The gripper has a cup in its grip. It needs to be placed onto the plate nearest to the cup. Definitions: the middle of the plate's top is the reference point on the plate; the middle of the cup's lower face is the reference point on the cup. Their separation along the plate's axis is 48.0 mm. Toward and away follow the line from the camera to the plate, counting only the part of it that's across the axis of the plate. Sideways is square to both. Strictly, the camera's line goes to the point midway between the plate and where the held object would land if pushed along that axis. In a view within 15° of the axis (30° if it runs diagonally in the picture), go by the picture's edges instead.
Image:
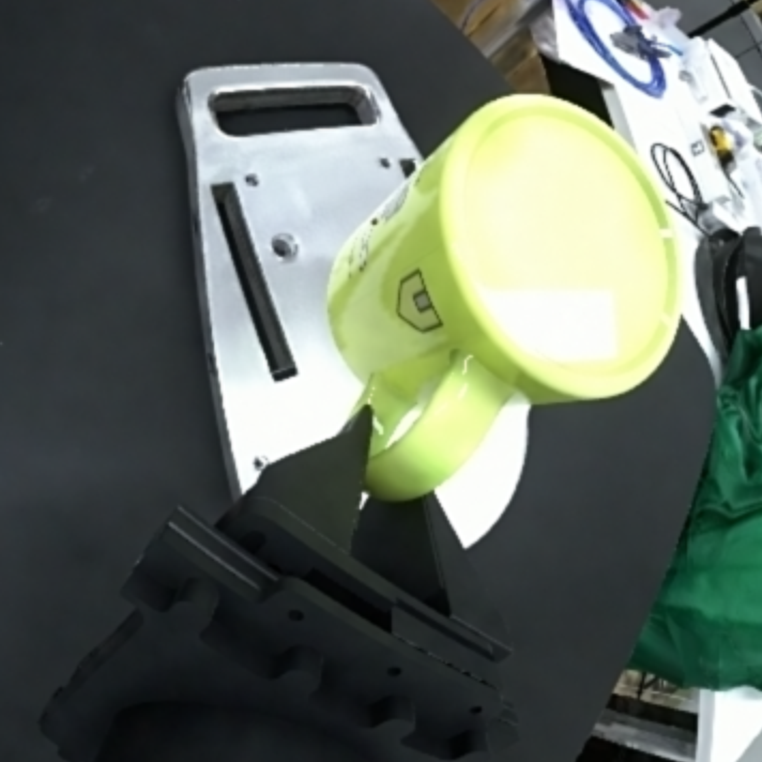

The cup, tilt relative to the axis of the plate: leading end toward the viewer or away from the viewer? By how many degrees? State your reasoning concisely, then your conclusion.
If it were straight, the cup would be seen about 37° from end-on
It's seen about 29° from end-on
Its tail end leans 37 - 29 = 8° toward the viewer, so its leading end points away from the viewer
=> Away, 8°
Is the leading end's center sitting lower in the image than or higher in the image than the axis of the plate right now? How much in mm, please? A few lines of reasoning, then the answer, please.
Leading end at (427, 308), plate at (368, 288)
Gap along the axis ≈ 48.0 mm
Pushed straight on, it lands at (374, 335)
Its miss has a component of 44.0 px toward the bottom of the picture
Scale that way ≈ 2.04 px/mm
Offset = 44.0 / 2.04 = 21.6 mm
=> Lower, 21.6 mm
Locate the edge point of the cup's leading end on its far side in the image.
(498, 263)
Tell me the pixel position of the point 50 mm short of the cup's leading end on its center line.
(494, 277)
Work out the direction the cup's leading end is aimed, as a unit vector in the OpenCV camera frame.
[-0.40, 0.17, 0.90]
